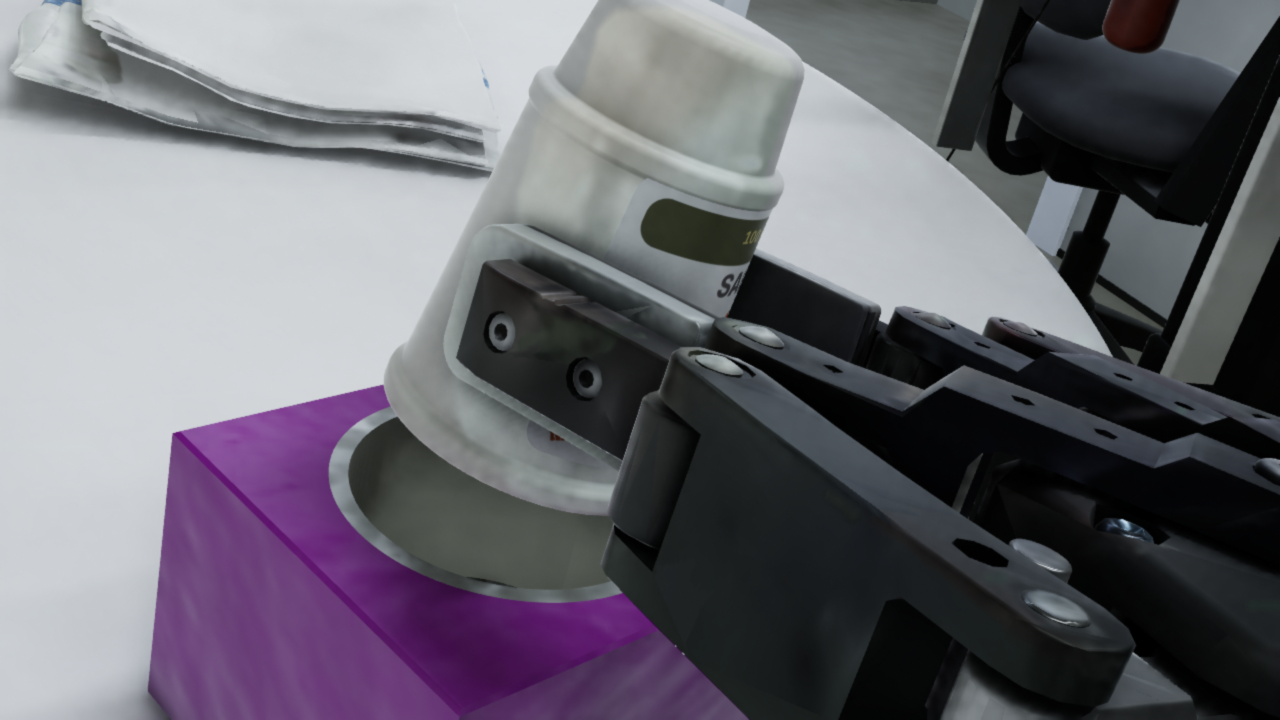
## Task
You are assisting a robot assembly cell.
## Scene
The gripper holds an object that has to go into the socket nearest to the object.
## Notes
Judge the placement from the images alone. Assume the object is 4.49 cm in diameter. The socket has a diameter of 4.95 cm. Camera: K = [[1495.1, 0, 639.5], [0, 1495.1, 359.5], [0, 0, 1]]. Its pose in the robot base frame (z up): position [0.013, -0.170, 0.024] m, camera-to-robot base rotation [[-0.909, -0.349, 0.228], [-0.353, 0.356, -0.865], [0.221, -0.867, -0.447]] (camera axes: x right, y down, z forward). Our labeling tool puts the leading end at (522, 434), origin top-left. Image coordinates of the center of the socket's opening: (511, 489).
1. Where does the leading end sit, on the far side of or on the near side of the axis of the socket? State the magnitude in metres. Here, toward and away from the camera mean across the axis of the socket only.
0.0003 m to the far side
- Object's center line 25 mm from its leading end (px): (585, 288)

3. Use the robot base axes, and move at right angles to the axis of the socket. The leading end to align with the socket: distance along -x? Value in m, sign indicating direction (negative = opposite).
0.0003
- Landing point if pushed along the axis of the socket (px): (510, 487)

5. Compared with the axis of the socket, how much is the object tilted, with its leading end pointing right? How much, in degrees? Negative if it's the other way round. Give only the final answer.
-10

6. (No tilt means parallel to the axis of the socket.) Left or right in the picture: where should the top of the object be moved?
Left

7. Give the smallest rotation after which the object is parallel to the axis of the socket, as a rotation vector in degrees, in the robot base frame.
[-10, 8, 0]
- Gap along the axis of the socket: 0.0097 m
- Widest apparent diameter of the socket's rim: 325 px
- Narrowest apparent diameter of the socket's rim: 175 px
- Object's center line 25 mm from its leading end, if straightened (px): (554, 286)

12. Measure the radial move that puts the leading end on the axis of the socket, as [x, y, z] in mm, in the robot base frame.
[-0.3, 0.2, 0.0]

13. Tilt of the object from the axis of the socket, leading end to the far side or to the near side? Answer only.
Near side
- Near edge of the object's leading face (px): (511, 499)
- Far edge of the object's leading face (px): (531, 380)
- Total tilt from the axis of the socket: 12°
